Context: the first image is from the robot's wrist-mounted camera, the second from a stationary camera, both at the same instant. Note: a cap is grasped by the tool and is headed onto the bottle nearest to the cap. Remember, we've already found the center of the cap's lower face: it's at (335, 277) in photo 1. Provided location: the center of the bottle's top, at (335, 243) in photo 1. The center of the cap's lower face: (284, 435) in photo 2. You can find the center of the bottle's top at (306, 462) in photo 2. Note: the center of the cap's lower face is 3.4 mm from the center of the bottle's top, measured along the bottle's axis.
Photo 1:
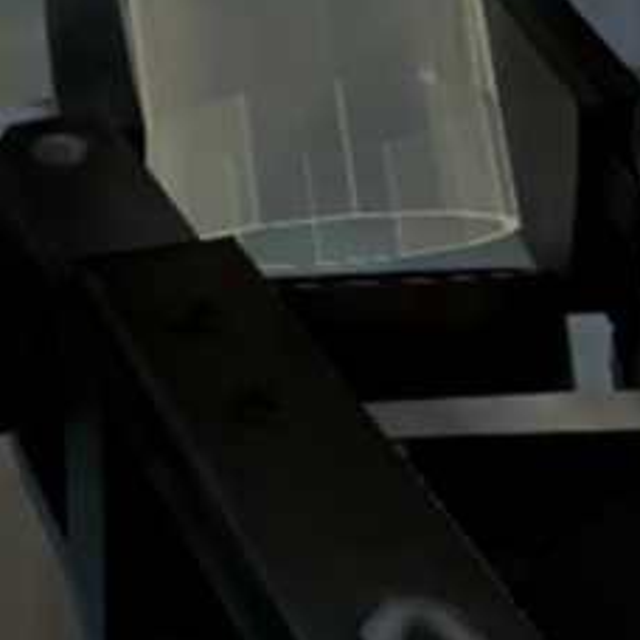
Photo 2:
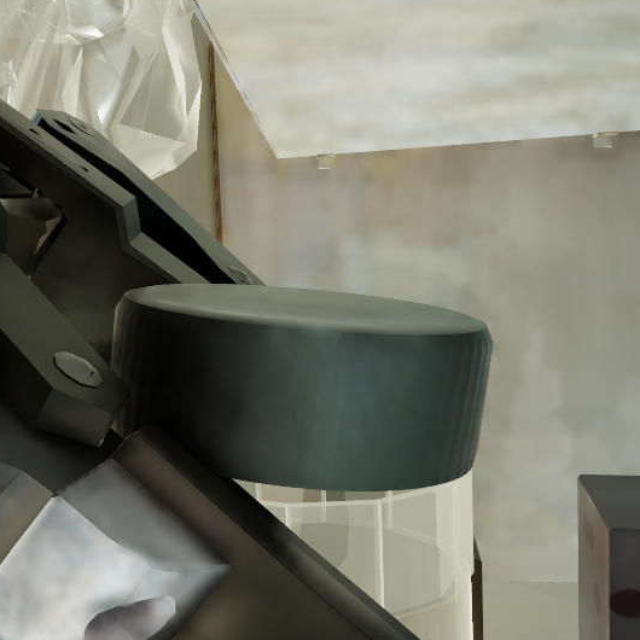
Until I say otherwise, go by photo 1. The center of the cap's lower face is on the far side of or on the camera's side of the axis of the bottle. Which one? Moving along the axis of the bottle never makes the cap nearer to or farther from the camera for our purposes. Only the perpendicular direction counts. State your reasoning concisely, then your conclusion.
Photo 1: leading end at (335, 277), bottle at (335, 243)
Photo 2: leading end at (284, 435), bottle at (306, 462)
Let g be the gap along the axis, d the offset away from photo 1's camera, and s the offset to the right in photo 1
s ≈ -0.4 mm
In photo 1 it looks 3.1 mm out along the axis: 0.99 g + 0.12 d = 3.1
In photo 2 it looks -2.4 mm across the axis (right is positive): 1.0 d = -2.4
Solving: g = 3.4 mm, d = -2.4 mm
=> Camera's side
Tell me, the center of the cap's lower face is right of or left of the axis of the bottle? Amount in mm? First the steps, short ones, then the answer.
Leading end at (335, 277), bottle at (335, 243)
Gap along the axis ≈ 3.4 mm
Pushed straight on, it lands at (330, 240)
Its miss has a component of 4.6 px left
Scale that way ≈ 10.44 px/mm
Offset = 4.6 / 10.44 = 0.4 mm
=> Left, 0.4 mm
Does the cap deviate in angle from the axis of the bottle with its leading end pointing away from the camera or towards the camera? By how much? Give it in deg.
Towards, 8°
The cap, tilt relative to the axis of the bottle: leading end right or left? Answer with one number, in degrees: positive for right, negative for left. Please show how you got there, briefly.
Leading end at (335, 277)
10 mm back along its center line: (346, 386)
If it were straight, that would be at (350, 386)
The difference has a component of 4.1 px left
At about 10.82 px/mm, that's 4.1 / 10.82 = 0.4 mm
Its tail end leans asin(0.4 / 10) = 2° that way, so its leading end points right
=> 2
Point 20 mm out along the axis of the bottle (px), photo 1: (365, 461)
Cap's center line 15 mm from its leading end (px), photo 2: (297, 306)
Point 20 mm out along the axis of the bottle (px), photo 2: (301, 290)
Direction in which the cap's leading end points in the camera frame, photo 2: [-0.07, 0.98, 0.17]
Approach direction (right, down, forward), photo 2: [0.05, 0.99, 0.10]
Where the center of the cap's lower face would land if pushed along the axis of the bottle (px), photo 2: (285, 463)
